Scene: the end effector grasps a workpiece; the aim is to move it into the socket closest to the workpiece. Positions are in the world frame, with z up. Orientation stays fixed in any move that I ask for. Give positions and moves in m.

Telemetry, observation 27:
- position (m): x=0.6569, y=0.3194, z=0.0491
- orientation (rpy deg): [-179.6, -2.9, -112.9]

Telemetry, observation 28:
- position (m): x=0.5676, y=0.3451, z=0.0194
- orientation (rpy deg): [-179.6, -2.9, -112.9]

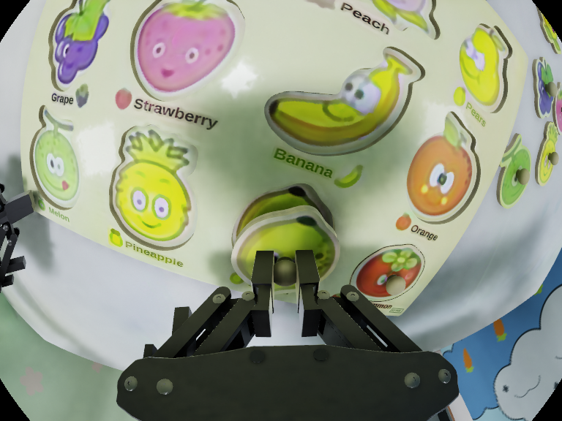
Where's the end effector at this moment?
x=0.5676, y=0.3451, z=0.0194
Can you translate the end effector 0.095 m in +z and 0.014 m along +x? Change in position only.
x=0.0140, y=0.0000, z=0.0950
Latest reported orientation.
[-179.6, -2.9, -112.9]
